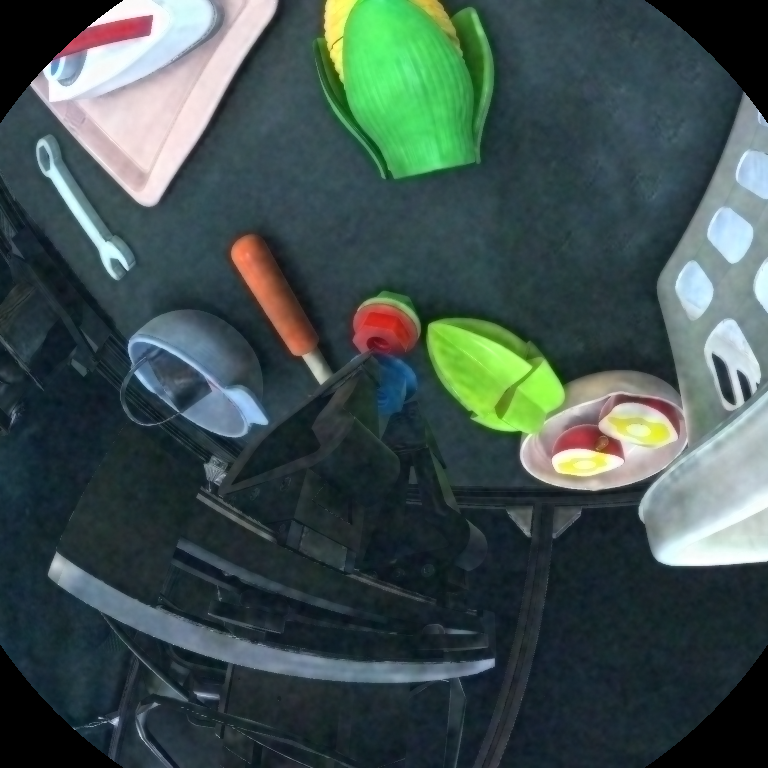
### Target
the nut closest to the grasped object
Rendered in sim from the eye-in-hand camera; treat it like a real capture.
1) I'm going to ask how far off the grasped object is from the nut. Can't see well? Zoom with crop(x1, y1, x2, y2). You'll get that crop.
crop(300, 280, 450, 430)
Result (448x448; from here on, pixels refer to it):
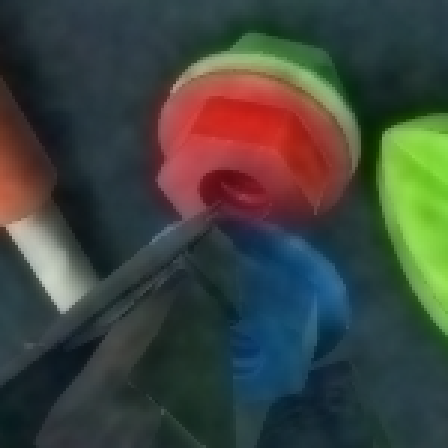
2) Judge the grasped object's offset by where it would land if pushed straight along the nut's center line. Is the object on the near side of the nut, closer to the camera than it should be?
No
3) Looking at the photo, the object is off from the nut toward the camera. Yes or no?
No
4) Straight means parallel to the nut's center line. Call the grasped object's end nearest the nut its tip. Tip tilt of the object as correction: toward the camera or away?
As correction, the tip should be tilted 4.2° toward the camera.
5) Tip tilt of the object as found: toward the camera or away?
As found, the tip is tilted 4.2° away from the camera.
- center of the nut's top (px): (234, 198)
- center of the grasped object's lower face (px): (245, 291)
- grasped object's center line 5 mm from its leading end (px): (237, 314)
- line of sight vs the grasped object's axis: 49.1°
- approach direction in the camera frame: [0.28, -0.76, 0.58]
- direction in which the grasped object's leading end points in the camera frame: [0.25, -0.73, 0.64]
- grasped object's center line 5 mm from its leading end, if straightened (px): (236, 315)
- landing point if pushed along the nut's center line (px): (267, 233)
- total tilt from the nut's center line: 4.3°
